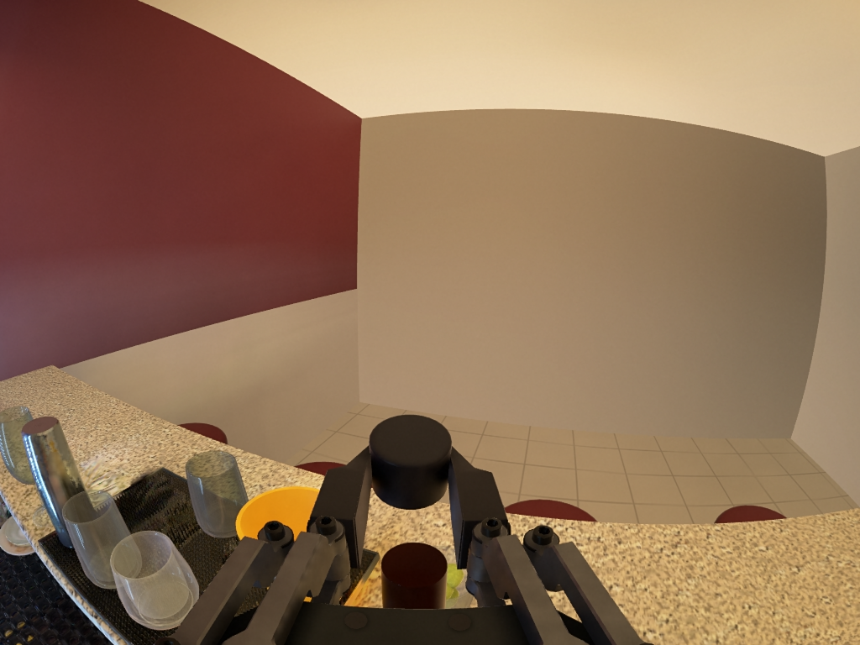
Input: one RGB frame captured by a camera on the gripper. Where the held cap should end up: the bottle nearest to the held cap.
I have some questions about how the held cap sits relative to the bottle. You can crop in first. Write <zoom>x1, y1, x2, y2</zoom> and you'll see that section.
<zoom>270, 395, 520, 645</zoom>
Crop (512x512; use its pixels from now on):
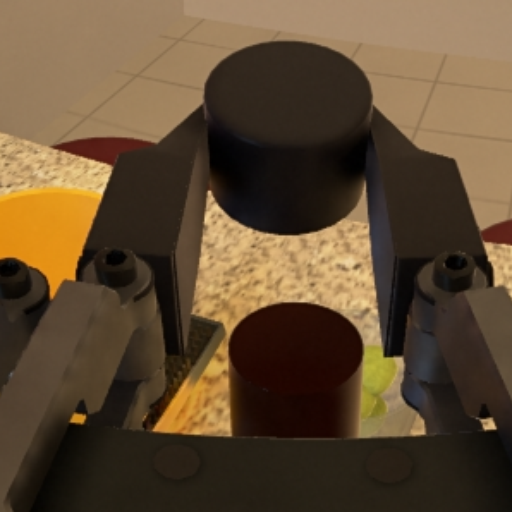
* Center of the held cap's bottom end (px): x=286, y=177
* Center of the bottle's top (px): x=295, y=343
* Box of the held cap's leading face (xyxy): [209, 126, 364, 235]
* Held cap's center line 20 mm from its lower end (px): x=288, y=103
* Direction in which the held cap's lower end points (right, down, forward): [-0.04, 0.92, 0.38]
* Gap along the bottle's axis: 33.5 mm
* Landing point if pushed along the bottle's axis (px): x=286, y=297
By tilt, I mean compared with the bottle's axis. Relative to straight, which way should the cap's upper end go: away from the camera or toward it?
Its upper end should go away from the camera.
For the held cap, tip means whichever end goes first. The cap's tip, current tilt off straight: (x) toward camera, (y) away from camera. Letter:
y
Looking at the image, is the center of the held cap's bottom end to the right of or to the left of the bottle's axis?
Left
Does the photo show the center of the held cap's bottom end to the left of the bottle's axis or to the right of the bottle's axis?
Left
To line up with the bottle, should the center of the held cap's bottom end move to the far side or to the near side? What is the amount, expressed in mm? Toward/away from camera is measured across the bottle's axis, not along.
Near side, 14.8 mm
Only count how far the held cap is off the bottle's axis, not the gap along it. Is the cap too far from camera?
Yes
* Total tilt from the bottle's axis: 11.3°
